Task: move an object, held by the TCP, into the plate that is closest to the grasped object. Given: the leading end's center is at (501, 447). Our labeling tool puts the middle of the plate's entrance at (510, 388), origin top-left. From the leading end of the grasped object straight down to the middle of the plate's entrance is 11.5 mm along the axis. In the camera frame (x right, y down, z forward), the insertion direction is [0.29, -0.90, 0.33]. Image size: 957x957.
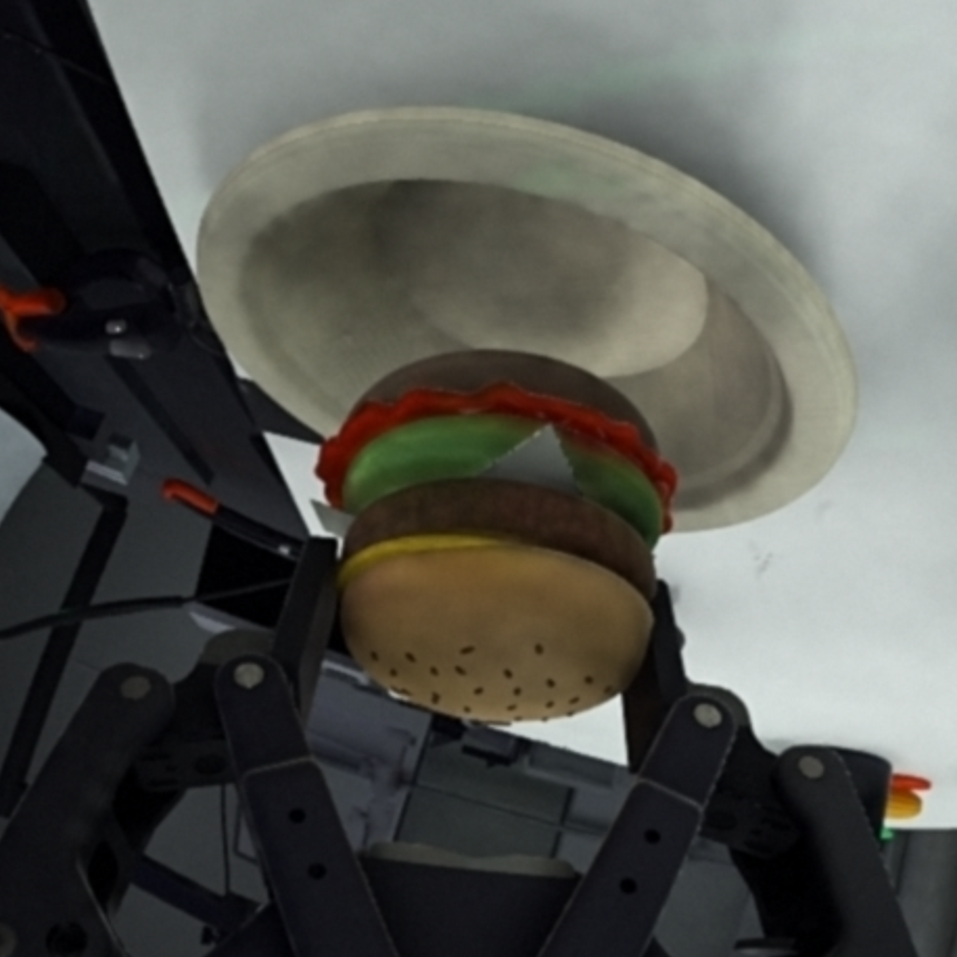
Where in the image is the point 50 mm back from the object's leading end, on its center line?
(479, 642)
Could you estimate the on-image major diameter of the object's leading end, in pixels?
296 px
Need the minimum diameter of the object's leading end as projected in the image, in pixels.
178 px
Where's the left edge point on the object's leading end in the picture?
(354, 420)
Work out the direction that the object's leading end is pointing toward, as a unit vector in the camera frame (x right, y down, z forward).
[0.10, -0.86, 0.50]
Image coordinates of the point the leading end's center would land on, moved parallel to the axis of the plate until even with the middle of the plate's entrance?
(514, 407)
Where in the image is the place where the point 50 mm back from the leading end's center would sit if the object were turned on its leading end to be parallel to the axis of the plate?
(436, 645)
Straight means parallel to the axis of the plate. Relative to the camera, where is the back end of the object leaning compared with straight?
Toward the camera
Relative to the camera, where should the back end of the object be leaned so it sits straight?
Away from the camera
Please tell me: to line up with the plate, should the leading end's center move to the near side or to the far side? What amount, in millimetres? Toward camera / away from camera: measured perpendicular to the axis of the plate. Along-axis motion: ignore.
near side, 8.1 mm
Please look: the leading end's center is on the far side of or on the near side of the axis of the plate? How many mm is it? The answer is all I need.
far side, 8.1 mm
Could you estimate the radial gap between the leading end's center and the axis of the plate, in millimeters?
8.5 mm
